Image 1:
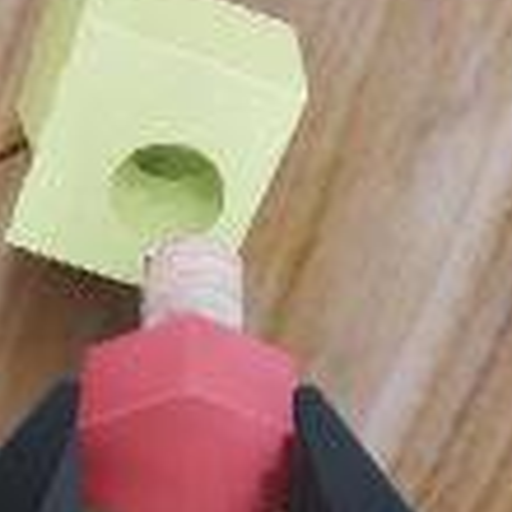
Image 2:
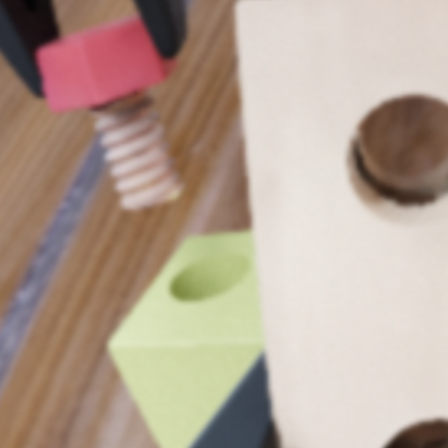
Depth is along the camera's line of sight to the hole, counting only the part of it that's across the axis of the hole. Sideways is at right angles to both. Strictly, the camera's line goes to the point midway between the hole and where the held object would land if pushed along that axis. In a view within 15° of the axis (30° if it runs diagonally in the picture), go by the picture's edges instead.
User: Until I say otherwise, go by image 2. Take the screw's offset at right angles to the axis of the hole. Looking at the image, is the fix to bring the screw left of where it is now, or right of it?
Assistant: The fix is to bring it right.
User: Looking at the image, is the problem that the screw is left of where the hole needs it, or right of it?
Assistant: It's left of it.
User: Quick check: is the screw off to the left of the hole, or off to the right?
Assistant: It's off to the left.
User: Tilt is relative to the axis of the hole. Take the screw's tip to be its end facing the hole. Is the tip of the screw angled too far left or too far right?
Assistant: Too far left
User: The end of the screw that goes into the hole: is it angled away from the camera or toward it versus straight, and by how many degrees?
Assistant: Toward the camera, 8°
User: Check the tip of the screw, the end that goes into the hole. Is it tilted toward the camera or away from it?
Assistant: Toward the camera
